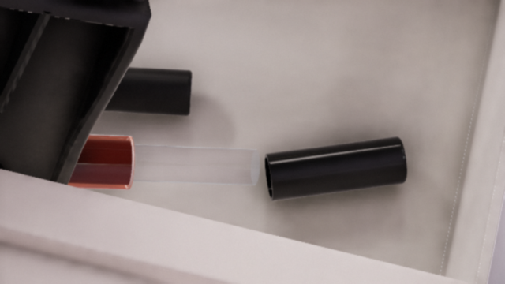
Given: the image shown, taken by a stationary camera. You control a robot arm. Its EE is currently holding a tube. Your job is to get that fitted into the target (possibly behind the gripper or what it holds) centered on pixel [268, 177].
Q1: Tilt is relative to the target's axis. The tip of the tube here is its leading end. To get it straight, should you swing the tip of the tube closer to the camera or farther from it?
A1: closer
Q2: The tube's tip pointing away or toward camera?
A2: away
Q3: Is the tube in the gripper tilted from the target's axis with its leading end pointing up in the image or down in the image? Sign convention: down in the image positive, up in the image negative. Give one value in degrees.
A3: 9.3
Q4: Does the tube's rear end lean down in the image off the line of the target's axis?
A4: No
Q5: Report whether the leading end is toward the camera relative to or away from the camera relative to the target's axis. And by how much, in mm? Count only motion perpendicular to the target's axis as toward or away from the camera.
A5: Can't tell exactly from this view: somewhere between 9.0 mm toward and 3.0 mm away. I'd look again from closer, or from another side.
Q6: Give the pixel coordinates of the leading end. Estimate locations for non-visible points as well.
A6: (255, 167)
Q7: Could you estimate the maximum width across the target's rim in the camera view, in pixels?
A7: 41
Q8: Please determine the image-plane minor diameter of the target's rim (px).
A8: 4
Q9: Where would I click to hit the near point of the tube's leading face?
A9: (259, 167)
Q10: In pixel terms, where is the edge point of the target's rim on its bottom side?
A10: (271, 198)
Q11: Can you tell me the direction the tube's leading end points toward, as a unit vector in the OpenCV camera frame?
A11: [0.97, 0.04, 0.25]
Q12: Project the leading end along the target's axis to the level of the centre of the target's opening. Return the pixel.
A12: (267, 165)
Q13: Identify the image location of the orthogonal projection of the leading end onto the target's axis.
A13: (256, 179)
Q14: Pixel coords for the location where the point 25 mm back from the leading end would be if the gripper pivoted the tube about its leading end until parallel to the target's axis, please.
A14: (167, 178)
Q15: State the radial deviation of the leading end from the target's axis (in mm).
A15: 3.8
